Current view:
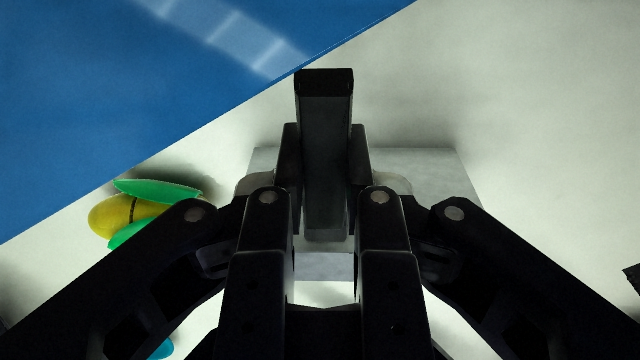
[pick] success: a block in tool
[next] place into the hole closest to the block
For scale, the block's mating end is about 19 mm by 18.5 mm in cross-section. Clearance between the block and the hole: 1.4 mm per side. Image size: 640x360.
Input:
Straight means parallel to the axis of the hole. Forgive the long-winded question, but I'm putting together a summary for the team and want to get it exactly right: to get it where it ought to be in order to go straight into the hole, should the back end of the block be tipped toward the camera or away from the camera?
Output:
Away
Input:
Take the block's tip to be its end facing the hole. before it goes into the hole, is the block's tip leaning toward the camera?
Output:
no
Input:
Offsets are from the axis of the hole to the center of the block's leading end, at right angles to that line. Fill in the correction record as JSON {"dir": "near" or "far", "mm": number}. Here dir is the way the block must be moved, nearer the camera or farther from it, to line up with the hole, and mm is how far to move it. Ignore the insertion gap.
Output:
{"dir": "far", "mm": 6.0}
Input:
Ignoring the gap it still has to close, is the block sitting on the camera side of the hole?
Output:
Yes
